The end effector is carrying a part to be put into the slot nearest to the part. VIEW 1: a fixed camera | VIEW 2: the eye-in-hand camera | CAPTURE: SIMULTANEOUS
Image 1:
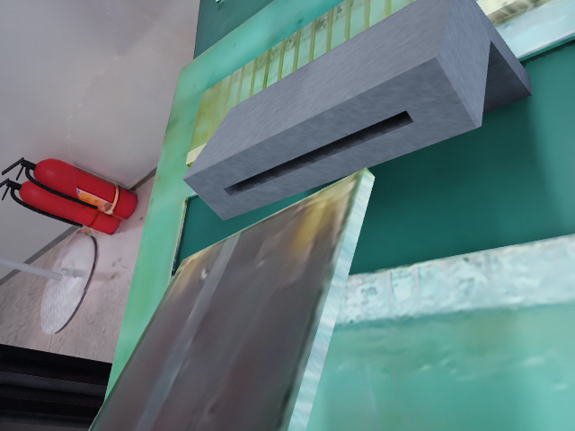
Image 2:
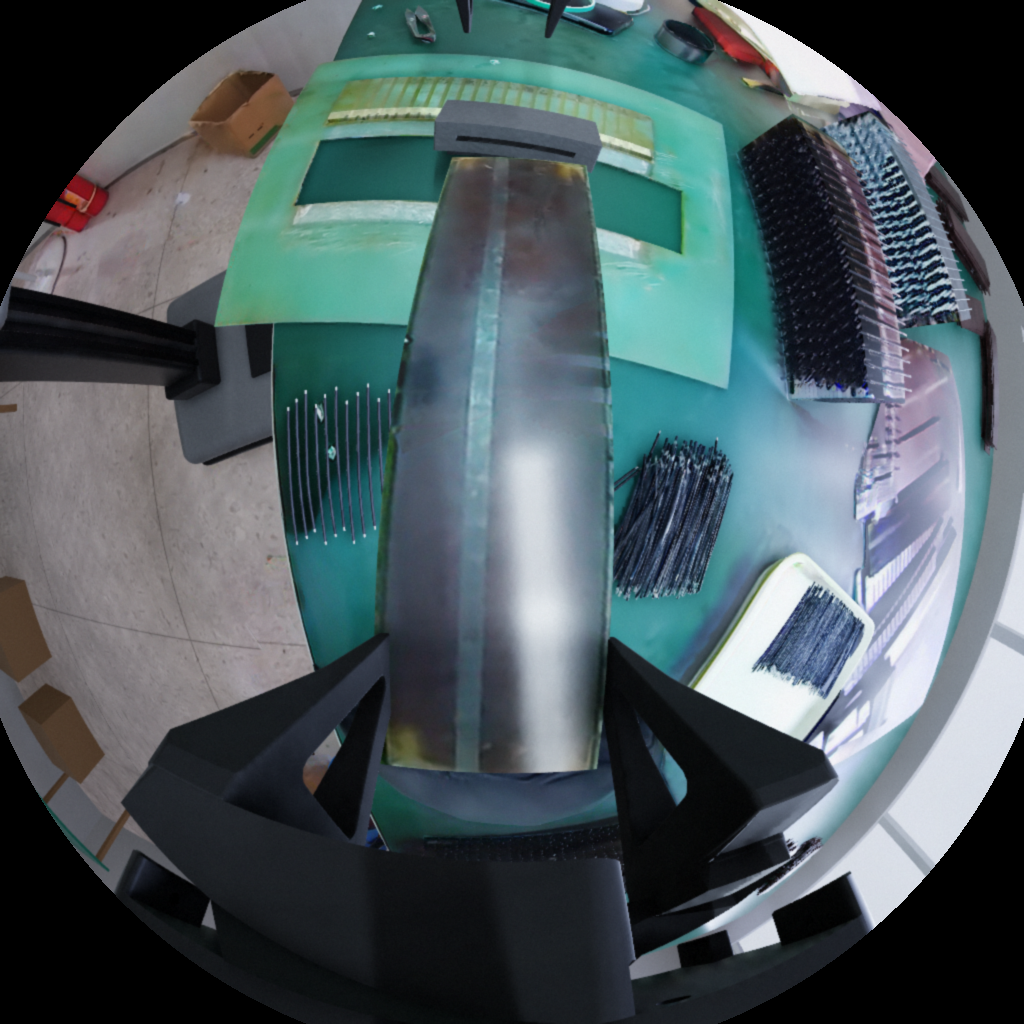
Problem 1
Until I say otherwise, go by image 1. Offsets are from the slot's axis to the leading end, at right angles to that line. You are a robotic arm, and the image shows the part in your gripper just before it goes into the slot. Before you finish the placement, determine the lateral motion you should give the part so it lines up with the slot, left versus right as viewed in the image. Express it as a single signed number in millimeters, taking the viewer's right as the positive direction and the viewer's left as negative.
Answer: +3.0 mm
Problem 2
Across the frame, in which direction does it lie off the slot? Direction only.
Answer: left
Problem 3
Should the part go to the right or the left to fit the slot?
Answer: It should go to the right.
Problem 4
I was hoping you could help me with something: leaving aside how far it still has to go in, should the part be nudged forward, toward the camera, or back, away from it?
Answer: back
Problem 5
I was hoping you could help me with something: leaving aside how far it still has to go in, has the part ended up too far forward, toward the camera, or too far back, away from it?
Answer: forward
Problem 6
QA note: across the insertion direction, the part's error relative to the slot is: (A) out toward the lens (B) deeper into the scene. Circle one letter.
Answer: A
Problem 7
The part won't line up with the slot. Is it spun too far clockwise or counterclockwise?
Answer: It's spun 6° too far counterclockwise.
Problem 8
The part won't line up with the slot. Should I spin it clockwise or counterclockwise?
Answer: Spin it 6° clockwise.
